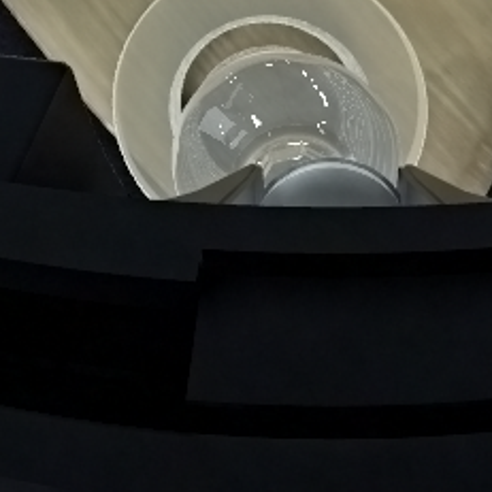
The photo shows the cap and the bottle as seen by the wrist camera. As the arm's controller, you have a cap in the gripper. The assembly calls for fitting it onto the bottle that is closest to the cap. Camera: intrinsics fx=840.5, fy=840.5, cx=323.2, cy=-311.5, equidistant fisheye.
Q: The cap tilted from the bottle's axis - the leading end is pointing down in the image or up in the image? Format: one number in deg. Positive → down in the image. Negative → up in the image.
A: +5
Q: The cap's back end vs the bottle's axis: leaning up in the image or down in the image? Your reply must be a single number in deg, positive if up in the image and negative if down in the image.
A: +5
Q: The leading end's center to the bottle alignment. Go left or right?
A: Left
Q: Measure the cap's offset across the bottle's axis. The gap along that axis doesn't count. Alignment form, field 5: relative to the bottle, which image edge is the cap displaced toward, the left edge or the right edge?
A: Right edge
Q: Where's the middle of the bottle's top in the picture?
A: (299, 195)
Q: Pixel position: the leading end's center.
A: (330, 231)
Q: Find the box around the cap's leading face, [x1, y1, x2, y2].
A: [250, 157, 409, 304]
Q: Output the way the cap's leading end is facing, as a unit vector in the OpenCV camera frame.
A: [0.01, 0.48, 0.88]
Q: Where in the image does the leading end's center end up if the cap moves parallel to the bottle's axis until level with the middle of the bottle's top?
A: (313, 196)
